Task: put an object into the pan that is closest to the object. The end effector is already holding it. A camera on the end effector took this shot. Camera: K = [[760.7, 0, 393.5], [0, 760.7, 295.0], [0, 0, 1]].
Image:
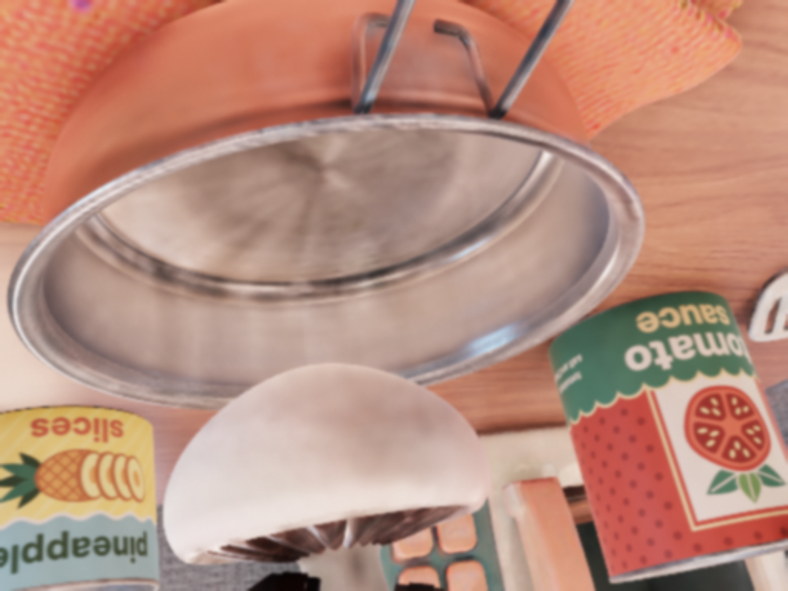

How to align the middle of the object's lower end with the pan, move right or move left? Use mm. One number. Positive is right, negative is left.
5.6

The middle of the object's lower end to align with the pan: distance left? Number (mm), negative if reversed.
-5.6

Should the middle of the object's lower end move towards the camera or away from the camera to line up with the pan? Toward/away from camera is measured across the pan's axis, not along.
away

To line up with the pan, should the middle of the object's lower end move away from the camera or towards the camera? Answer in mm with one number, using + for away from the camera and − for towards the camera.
7.3

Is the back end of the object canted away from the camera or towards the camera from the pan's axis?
away

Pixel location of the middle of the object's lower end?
(312, 369)

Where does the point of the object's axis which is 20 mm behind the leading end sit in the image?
(332, 505)

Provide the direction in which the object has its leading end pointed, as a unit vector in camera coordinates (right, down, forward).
[-0.18, -0.91, 0.36]

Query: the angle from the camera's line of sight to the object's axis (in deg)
73.1

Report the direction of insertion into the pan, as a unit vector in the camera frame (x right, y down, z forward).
[-0.17, -0.89, 0.42]

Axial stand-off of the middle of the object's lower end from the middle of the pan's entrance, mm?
11.8 mm

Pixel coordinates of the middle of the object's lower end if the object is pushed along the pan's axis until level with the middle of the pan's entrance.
(302, 299)

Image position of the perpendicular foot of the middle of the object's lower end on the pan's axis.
(350, 379)
